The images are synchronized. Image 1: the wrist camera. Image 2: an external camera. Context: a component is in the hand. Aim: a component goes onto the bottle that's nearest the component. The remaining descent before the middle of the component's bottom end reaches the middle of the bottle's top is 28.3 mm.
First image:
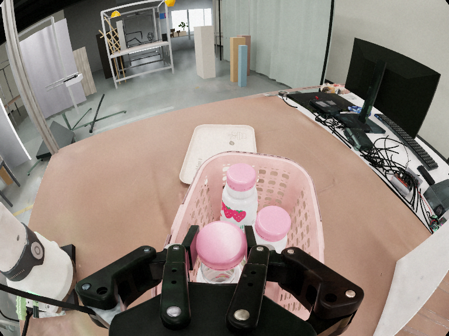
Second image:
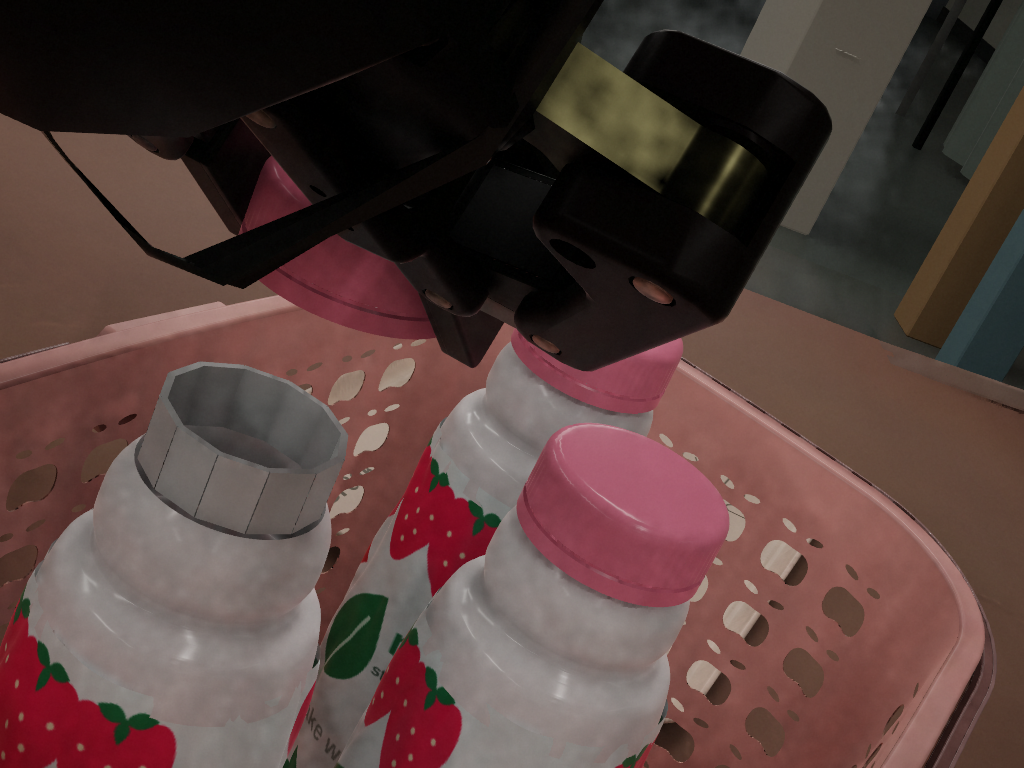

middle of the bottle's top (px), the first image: (218, 266)
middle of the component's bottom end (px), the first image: (221, 248)
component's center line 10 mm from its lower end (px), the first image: (221, 244)
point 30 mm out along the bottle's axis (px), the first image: (216, 256)
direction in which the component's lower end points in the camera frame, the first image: [0.04, 0.74, 0.68]
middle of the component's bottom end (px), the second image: (349, 278)
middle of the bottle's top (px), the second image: (256, 415)
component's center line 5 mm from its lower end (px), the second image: (359, 252)
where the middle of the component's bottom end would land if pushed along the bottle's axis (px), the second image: (295, 414)
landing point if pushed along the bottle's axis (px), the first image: (222, 259)
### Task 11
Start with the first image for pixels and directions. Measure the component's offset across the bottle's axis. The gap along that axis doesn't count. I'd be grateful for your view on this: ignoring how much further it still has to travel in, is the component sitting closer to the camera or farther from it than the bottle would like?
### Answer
farther
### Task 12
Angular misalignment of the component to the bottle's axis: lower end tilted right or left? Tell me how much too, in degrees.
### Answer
1° right
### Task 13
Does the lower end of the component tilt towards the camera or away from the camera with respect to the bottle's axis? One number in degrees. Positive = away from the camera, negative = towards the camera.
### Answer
-1
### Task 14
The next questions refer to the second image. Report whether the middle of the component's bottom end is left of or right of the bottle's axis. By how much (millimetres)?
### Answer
6 mm right
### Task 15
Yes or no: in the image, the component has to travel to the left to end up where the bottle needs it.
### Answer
Yes
